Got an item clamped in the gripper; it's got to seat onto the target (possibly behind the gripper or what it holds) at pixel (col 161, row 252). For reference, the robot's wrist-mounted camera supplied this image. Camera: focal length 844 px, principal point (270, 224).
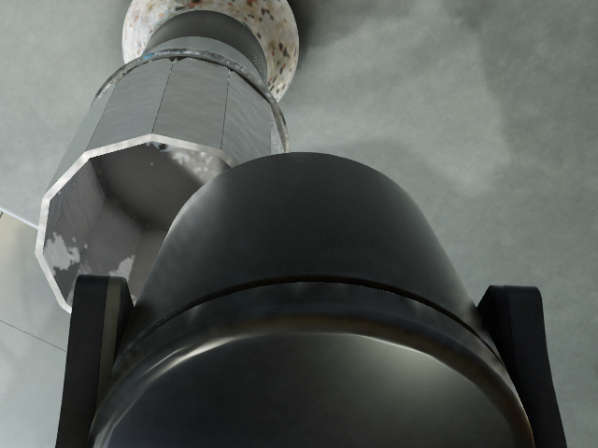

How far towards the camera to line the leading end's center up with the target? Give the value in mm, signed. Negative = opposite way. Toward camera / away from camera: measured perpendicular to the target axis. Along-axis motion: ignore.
-4

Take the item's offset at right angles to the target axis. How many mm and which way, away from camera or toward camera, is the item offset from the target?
4 mm toward the camera.

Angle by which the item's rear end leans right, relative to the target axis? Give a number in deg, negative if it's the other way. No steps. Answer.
+1

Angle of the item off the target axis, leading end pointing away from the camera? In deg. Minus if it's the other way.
-3

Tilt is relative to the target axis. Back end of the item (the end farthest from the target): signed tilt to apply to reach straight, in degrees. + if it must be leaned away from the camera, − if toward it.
-3°
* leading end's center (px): (298, 272)
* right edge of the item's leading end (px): (434, 281)
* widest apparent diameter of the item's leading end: 276 px
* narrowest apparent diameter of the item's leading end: 226 px
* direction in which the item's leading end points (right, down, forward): [-0.01, -0.52, 0.85]
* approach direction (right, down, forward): [0.00, -0.48, 0.88]
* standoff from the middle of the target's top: 11 mm
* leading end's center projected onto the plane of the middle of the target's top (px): (297, 243)
